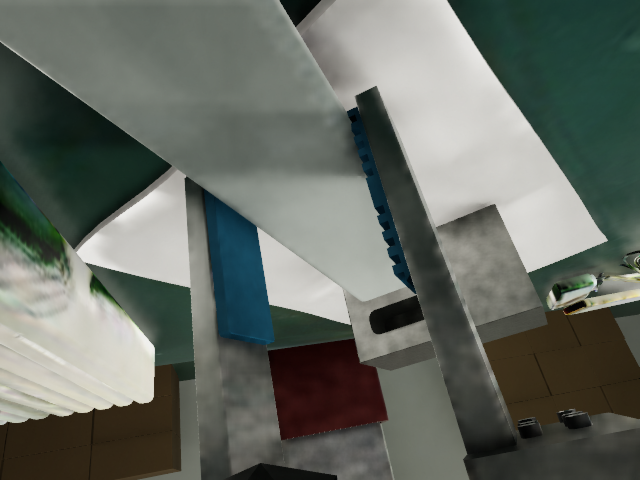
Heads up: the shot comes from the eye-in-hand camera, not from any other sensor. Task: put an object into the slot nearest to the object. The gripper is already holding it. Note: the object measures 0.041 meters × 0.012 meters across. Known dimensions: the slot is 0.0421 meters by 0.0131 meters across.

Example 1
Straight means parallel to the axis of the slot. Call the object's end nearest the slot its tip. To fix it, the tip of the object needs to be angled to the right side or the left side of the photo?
It needs to be angled to the right side.

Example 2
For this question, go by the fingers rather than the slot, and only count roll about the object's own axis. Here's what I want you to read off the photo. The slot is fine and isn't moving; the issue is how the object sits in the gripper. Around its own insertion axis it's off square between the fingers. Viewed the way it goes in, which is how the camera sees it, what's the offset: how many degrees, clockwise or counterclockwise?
2 degrees counterclockwise

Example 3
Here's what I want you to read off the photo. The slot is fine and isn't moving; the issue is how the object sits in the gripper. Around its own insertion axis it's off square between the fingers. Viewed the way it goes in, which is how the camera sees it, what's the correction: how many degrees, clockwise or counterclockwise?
2 degrees clockwise

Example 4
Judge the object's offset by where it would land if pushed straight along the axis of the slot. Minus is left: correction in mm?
-1.6 mm

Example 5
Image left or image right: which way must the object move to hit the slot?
Image left

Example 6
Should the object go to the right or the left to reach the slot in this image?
The left

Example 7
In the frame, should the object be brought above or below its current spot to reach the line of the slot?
Below

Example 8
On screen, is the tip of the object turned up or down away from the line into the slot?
down

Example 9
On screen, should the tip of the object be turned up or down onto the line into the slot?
up
